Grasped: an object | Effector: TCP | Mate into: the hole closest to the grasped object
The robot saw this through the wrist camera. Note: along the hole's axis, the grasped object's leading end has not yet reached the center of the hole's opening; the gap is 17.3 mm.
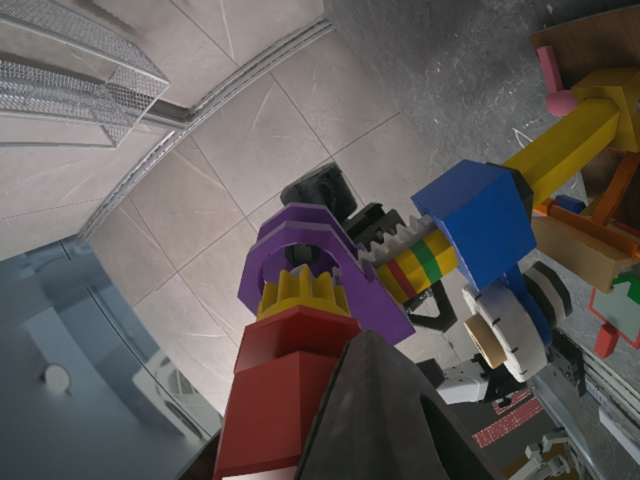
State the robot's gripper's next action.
Roll the object 21° clockwise, as seen from its rear end. Then guide it straight in.
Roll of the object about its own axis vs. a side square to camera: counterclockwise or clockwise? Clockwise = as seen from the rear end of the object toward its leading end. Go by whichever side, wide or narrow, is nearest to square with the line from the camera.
Counterclockwise
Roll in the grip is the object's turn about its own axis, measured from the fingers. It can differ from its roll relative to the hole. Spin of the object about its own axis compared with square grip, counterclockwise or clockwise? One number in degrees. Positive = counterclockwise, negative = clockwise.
-20
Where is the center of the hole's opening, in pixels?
[302, 252]
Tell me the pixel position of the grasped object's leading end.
[302, 270]
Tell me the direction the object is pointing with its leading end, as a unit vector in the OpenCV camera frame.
[-0.06, -0.37, 0.93]
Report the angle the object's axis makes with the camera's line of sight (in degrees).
27°
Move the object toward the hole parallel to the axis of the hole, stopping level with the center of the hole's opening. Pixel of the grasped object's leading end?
[303, 253]
